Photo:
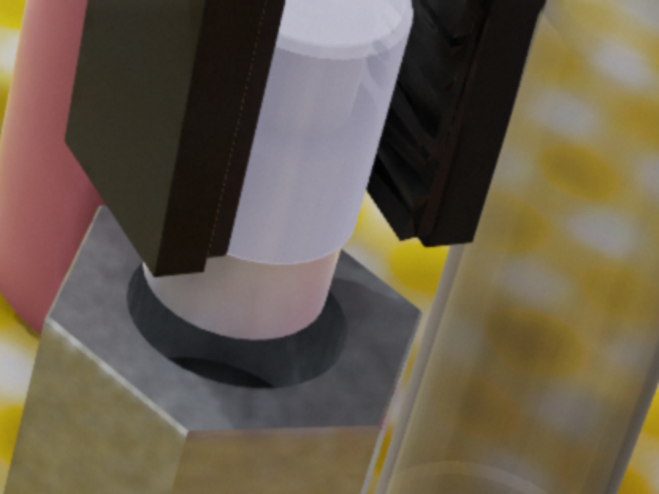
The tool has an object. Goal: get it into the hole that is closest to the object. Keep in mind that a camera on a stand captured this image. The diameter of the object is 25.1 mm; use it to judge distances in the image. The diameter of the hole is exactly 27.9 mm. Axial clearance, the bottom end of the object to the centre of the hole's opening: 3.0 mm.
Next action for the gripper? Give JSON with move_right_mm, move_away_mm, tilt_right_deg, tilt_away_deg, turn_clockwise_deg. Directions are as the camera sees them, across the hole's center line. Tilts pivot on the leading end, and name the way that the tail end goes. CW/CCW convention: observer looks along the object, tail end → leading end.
{"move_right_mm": 1.5, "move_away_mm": -2.9, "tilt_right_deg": 0, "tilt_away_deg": 1, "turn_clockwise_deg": 0}

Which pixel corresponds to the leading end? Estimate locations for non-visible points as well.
(234, 277)

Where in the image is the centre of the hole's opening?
(237, 313)

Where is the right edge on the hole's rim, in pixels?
(346, 343)

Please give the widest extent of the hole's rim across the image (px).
226

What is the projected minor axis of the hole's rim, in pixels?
140

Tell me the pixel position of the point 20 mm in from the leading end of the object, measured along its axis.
(268, 152)

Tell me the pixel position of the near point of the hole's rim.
(218, 382)

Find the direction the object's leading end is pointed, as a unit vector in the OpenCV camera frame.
[-0.20, 0.73, 0.66]

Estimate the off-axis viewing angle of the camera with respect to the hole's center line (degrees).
52

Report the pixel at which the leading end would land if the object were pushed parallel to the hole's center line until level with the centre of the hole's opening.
(229, 295)

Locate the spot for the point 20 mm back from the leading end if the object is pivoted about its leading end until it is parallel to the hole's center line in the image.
(269, 151)
